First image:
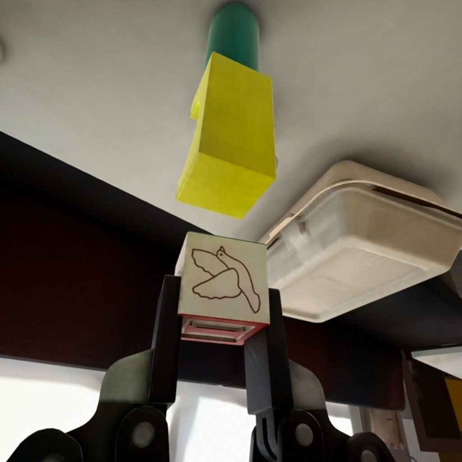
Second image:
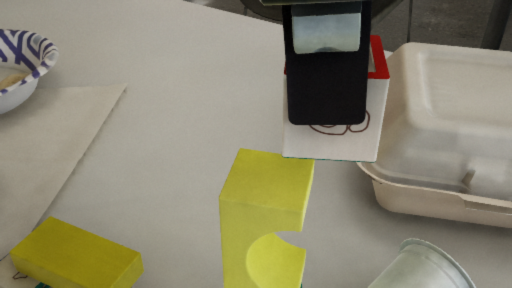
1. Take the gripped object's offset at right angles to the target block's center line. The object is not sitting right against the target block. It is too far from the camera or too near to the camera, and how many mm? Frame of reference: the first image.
Too far from the camera, by 19.8 mm.
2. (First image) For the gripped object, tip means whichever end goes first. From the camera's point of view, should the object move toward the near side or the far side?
Toward the near side.
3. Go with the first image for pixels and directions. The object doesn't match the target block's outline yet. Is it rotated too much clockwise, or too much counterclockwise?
It's rotated too much counterclockwise.
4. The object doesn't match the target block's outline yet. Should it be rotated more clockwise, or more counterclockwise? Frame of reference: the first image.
It should be rotated more clockwise.
